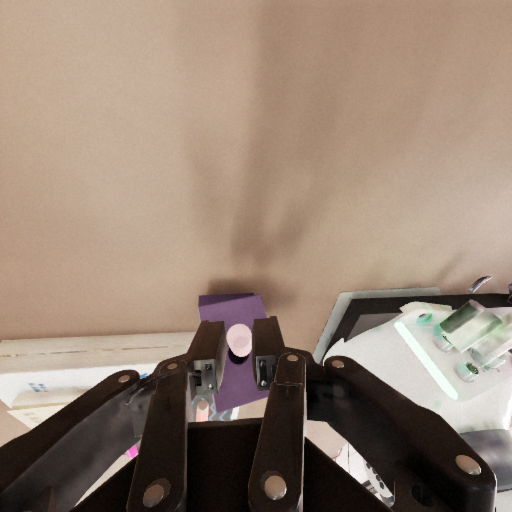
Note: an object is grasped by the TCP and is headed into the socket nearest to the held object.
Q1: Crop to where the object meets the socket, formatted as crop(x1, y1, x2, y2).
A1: crop(190, 300, 290, 400)
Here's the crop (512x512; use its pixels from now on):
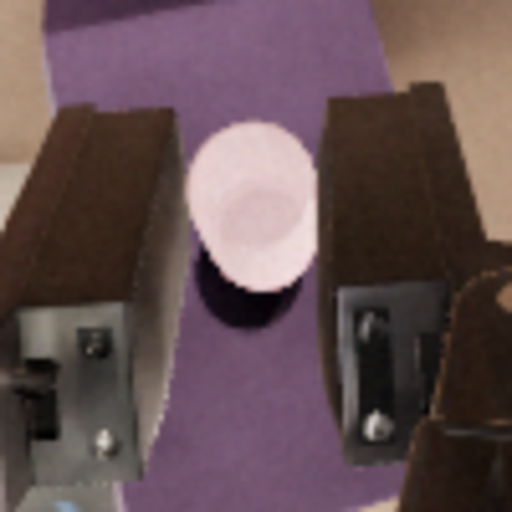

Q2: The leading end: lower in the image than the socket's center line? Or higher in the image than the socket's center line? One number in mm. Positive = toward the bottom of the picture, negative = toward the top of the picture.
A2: -3.1

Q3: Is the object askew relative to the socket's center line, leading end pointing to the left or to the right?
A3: Right

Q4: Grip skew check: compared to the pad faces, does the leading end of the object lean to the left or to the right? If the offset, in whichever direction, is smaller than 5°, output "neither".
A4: neither

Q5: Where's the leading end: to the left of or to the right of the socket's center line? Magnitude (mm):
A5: 1.0 mm left
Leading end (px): (263, 232)
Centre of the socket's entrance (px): (249, 272)
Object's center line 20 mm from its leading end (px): (256, 205)
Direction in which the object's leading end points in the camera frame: [0.00, 0.48, 0.88]
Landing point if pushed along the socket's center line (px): (243, 250)
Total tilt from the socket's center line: 12°
